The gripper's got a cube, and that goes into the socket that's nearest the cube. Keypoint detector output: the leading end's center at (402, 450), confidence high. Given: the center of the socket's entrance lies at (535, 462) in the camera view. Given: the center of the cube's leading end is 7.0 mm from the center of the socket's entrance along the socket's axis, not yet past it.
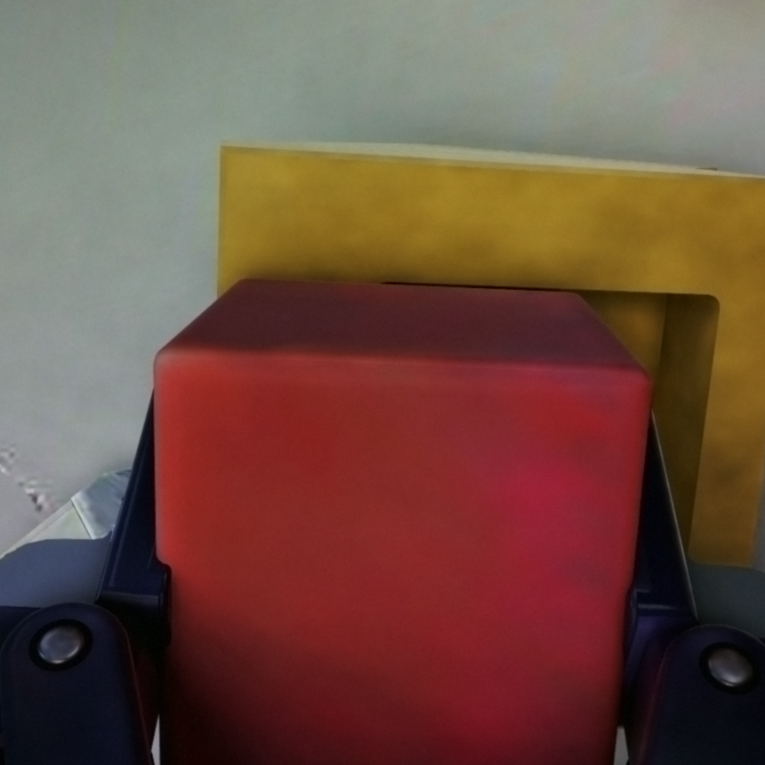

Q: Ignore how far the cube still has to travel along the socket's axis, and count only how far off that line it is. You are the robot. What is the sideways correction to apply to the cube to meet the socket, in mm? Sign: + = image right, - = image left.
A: +22.6 mm

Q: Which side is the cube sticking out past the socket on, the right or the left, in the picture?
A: left

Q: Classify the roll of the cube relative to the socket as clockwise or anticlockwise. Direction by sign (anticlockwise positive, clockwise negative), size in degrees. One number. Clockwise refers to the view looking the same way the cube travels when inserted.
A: 1

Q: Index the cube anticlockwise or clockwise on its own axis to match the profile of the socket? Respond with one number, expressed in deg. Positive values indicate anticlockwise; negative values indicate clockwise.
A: -1

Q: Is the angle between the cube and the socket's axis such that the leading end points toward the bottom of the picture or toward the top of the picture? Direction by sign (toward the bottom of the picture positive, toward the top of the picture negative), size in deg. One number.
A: 0

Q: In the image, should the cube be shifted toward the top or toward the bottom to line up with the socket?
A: Toward the bottom

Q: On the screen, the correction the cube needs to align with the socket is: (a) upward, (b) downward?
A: (b) downward

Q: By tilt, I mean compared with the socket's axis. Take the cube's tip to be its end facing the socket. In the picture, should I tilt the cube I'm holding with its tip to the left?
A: Yes

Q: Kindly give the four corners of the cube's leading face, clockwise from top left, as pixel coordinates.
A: (236, 276), (583, 291), (556, 612), (234, 597)

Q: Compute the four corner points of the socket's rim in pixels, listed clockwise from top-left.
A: (372, 281), (721, 295), (678, 620), (353, 625)

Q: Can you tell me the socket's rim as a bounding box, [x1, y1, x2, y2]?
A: [353, 281, 721, 625]

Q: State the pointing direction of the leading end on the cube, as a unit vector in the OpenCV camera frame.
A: [0.01, -0.25, 0.97]

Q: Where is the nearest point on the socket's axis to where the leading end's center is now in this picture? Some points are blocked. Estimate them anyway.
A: (548, 476)

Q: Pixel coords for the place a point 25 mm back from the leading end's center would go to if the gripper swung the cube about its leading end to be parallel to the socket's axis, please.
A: (432, 508)
